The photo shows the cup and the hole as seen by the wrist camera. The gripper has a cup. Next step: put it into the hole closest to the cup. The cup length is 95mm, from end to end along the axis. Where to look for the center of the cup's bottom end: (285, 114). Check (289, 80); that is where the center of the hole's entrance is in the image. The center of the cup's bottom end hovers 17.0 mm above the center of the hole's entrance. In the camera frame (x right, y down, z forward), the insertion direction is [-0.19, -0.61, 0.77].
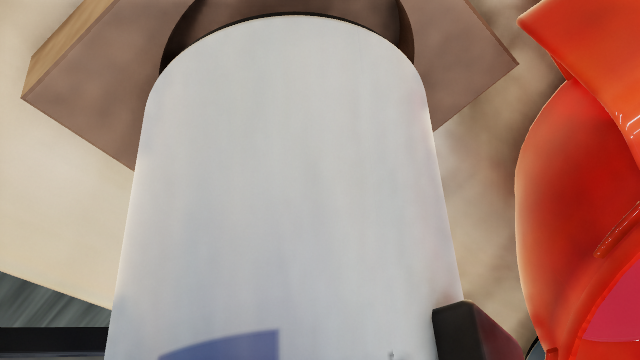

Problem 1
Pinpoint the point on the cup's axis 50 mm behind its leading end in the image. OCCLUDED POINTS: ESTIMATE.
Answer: (289, 295)
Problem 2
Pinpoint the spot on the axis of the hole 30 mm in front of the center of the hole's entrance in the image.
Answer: (309, 144)
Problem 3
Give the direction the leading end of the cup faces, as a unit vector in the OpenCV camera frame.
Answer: [-0.05, -0.79, 0.61]
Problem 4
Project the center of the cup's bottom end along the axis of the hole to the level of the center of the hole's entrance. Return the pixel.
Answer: (276, 80)
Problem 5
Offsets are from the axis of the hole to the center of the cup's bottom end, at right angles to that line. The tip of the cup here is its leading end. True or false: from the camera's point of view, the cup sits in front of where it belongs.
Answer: True
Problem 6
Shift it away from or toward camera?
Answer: Away
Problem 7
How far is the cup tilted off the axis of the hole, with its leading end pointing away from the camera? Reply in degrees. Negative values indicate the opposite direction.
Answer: -12
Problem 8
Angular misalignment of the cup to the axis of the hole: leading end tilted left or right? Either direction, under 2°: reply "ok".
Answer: Right
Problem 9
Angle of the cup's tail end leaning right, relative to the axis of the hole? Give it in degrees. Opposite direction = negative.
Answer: -11
